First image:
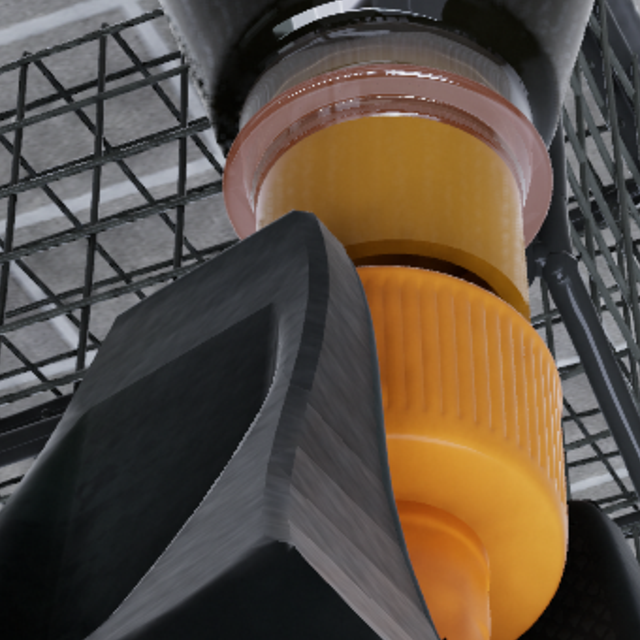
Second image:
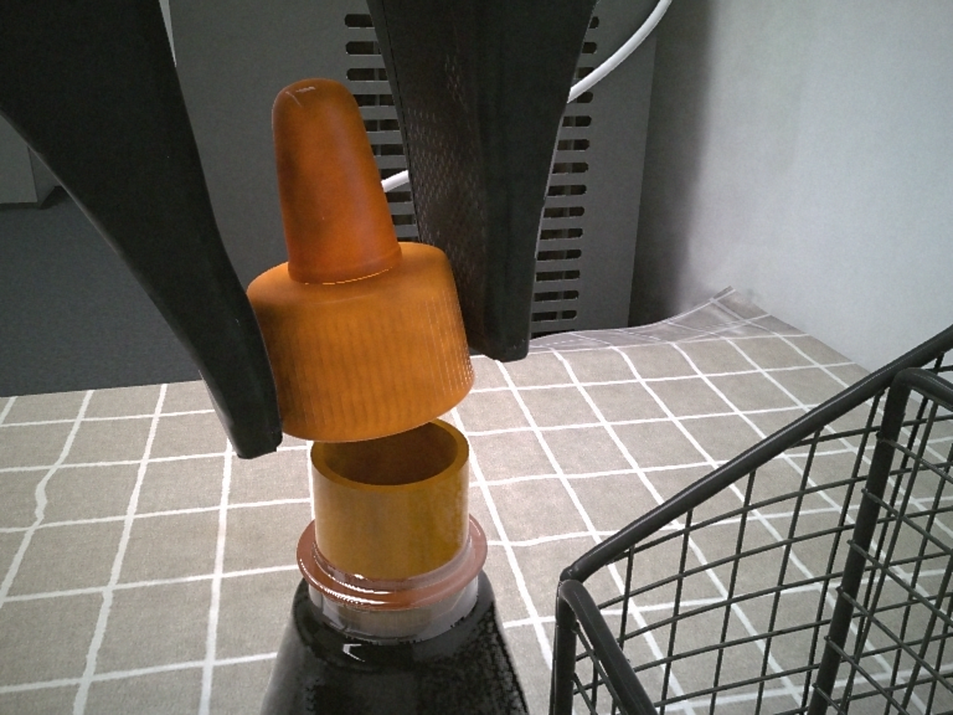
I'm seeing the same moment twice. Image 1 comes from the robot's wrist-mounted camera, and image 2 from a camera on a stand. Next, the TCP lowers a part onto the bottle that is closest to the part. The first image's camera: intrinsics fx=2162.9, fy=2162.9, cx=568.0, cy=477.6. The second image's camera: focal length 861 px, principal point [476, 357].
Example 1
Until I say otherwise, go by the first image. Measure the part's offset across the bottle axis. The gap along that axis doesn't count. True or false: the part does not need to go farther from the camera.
False
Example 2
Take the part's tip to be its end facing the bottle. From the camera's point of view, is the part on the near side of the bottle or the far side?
The near side.
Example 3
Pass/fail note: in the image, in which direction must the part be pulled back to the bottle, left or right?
Right
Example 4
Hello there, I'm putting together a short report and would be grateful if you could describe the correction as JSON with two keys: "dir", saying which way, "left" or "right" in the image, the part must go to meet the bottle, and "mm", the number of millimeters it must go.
{"dir": "right", "mm": 2}
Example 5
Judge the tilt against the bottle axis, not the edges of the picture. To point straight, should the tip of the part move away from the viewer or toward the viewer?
toward
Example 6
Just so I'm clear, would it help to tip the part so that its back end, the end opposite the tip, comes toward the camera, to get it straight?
No
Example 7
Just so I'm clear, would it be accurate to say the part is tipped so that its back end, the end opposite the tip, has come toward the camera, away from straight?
Yes
